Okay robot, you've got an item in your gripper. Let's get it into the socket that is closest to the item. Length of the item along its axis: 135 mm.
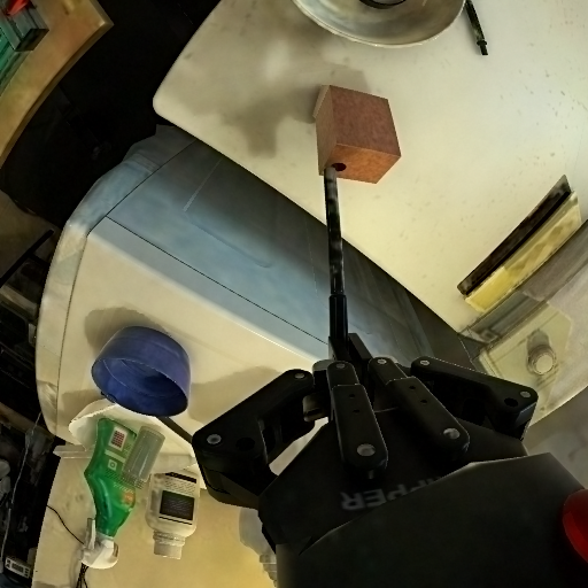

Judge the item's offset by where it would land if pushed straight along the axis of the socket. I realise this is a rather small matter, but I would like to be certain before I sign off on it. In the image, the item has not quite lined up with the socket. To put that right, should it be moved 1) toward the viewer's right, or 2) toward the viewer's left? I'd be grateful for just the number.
1

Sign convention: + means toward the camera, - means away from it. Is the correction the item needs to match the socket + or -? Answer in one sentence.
The correction is -.
